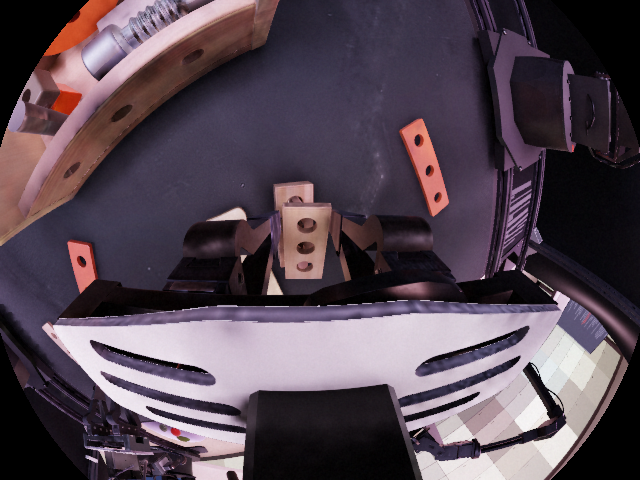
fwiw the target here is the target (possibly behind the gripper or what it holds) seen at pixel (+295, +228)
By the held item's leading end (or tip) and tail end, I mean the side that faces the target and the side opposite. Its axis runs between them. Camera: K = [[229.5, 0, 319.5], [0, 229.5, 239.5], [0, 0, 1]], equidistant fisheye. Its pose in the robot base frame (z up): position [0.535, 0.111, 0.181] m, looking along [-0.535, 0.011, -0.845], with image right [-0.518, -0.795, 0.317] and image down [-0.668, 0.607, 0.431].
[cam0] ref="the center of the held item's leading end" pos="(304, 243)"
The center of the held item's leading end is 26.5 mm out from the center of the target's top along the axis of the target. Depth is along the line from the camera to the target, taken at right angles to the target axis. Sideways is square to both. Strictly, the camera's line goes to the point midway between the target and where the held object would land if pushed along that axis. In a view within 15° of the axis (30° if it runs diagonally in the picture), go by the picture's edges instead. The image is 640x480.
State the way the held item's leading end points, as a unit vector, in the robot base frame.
[0.13, -0.35, -0.93]
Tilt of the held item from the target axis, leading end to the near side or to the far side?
near side
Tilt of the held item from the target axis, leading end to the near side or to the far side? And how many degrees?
10.6° to the near side
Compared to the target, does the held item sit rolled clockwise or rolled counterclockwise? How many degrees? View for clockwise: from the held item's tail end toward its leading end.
0.5° clockwise
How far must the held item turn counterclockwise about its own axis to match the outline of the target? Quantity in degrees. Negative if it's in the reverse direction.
0.5
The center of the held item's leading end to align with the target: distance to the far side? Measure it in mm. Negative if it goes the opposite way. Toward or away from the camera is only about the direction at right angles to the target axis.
-0.5
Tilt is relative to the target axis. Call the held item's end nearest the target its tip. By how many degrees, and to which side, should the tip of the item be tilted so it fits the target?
19.1° to the left
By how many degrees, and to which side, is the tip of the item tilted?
19.1° to the right
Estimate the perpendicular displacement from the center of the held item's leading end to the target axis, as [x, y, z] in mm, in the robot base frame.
[0.5, -0.2, 0.0]
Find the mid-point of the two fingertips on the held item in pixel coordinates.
(305, 223)
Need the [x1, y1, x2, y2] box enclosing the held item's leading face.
[282, 202, 330, 274]
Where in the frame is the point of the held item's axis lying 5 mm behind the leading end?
(305, 248)
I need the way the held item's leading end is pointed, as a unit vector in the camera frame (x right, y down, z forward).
[-0.08, -0.70, 0.71]
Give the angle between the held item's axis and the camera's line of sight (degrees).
45.1
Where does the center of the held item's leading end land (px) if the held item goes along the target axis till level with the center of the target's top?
(296, 228)
